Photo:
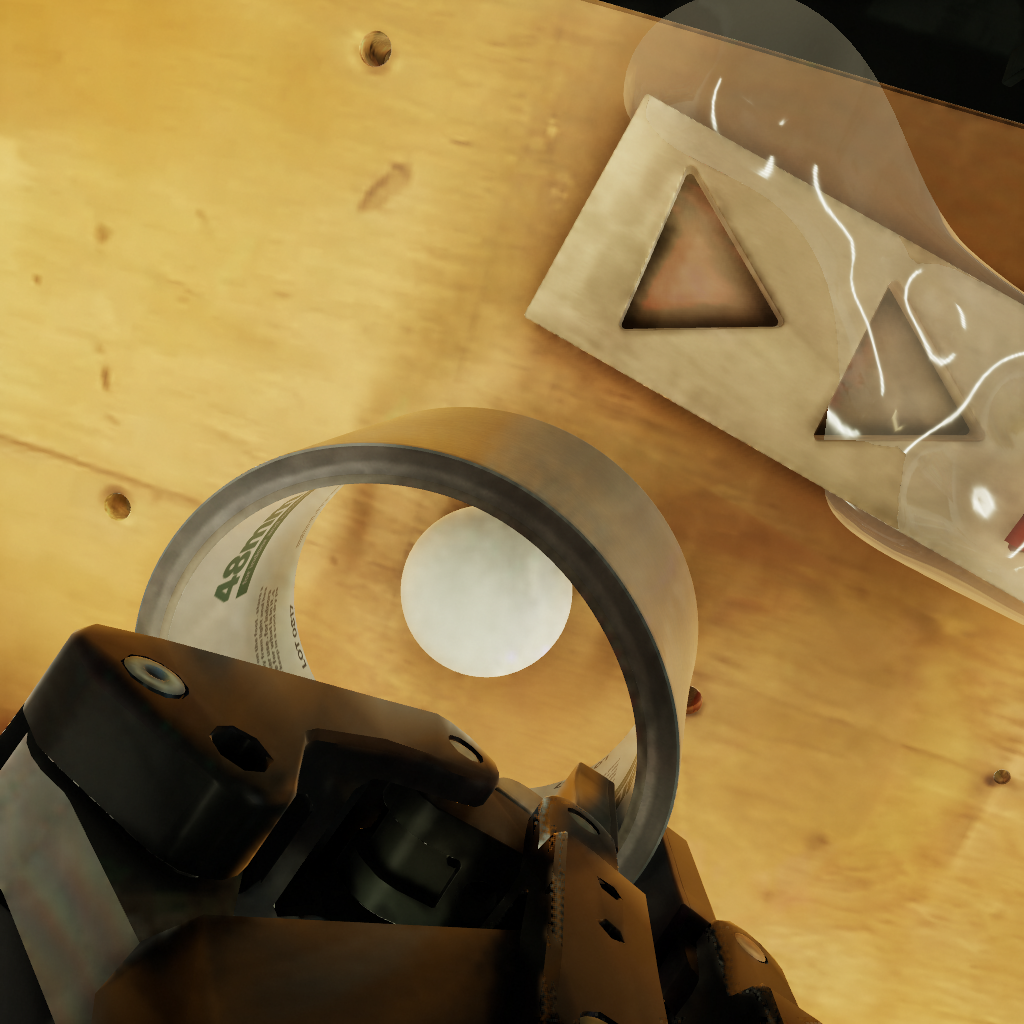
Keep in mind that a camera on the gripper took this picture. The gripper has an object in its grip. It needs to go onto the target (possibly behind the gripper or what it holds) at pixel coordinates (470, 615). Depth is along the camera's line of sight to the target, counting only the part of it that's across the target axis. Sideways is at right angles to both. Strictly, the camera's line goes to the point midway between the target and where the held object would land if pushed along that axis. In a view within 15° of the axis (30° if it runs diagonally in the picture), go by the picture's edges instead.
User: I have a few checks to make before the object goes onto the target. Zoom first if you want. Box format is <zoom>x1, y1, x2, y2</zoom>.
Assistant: <zoom>250, 240, 880, 870</zoom>
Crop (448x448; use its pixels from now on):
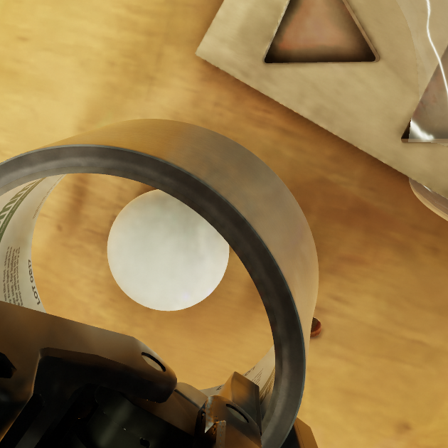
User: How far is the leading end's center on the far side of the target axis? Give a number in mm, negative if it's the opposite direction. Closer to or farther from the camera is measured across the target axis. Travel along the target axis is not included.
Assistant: -1.9
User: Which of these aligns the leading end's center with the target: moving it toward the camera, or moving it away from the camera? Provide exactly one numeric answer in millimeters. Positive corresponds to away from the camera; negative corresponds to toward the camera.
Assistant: 1.9
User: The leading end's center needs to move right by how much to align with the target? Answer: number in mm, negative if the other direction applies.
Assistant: -0.2
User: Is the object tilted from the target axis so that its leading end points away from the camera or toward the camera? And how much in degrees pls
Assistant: Toward, 4°
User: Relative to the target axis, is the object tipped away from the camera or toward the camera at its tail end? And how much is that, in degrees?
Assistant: Away, 4°
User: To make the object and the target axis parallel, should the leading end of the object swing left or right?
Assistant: Left
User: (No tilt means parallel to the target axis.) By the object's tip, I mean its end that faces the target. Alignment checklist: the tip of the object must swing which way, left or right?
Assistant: left
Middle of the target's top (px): (157, 267)
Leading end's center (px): (157, 268)
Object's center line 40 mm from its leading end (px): (107, 323)
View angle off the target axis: 21°
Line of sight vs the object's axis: 25°
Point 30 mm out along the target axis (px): (134, 302)
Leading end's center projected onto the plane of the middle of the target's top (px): (160, 262)
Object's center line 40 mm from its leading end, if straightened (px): (124, 321)
